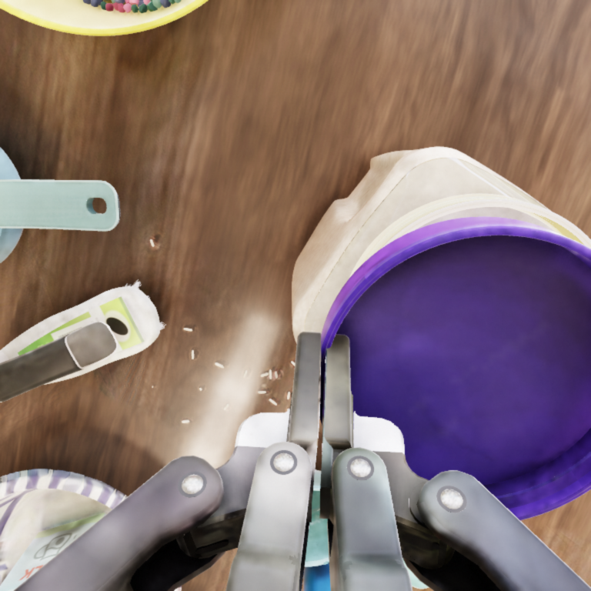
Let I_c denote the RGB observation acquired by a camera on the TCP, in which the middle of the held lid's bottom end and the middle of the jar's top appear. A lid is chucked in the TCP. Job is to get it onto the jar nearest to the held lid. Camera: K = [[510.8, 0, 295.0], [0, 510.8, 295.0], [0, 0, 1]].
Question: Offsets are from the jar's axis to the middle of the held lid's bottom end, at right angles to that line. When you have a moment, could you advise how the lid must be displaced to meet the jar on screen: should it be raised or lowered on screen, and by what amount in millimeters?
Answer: Raised, 5.5 mm
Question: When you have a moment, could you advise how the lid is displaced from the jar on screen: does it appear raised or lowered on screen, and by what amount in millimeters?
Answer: Lowered, 5.5 mm
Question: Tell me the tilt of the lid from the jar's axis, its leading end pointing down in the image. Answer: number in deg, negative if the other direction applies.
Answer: -6
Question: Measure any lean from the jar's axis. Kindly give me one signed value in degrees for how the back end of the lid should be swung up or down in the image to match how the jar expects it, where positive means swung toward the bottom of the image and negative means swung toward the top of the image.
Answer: -6°
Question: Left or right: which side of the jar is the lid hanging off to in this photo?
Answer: left
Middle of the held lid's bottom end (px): x=468, y=364
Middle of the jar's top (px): x=483, y=339
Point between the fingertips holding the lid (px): x=322, y=356
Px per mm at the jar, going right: 3.1
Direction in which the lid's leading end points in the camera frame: [0.05, -0.34, 0.94]
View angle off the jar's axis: 27°
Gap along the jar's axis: 7.4 mm
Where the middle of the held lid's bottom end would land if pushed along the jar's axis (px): x=460, y=355
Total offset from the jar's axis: 8.7 mm
